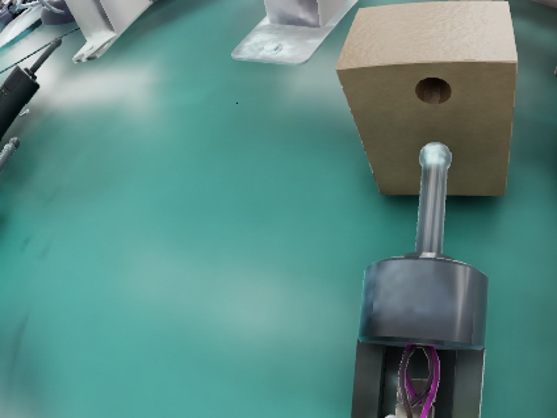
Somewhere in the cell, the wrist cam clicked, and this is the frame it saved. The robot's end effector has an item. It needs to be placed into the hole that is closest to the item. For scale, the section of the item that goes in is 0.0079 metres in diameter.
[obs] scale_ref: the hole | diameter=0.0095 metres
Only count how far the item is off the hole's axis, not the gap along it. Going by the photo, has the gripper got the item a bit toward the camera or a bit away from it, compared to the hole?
A bit away from the camera, 4.4 mm.

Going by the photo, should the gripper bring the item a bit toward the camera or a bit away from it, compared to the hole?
A bit toward the camera, 4.4 mm.

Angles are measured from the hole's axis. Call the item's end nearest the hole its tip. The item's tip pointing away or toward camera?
toward

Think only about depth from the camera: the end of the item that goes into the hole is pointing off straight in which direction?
Toward the camera

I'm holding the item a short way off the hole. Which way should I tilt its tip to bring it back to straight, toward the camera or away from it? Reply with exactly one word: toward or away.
away

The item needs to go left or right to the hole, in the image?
Left

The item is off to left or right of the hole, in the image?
Right
